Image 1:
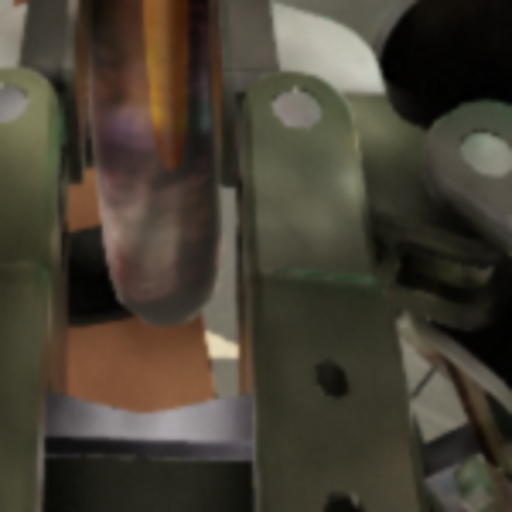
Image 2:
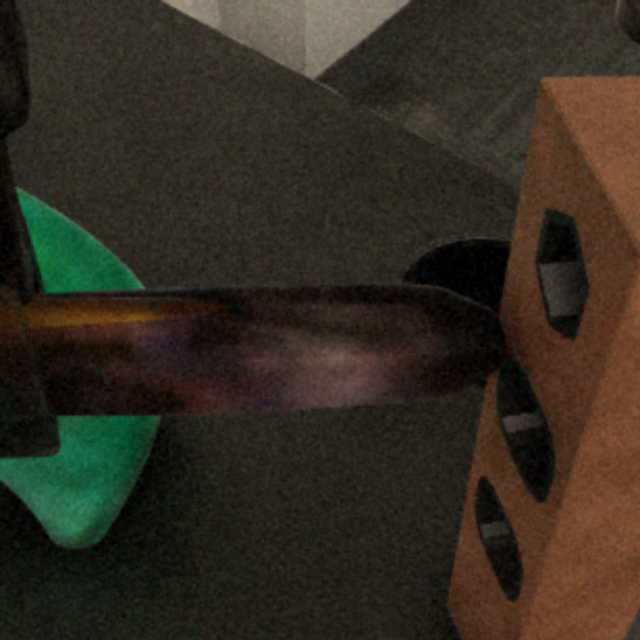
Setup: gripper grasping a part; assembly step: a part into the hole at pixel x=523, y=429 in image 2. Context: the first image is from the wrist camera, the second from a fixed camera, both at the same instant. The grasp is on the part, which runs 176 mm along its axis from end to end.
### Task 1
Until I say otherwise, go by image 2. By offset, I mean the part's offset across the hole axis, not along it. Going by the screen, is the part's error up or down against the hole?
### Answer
The error is up on the screen.
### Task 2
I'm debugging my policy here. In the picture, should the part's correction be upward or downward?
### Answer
Downward
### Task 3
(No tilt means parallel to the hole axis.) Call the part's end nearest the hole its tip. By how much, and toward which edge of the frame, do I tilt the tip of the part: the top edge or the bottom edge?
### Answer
6° toward the top edge
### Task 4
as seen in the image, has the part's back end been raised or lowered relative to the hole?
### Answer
it's been raised.
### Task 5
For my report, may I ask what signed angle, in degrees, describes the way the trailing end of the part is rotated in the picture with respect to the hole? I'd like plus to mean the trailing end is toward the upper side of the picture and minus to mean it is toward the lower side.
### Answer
+6°
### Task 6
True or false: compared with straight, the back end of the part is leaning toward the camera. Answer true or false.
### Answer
false
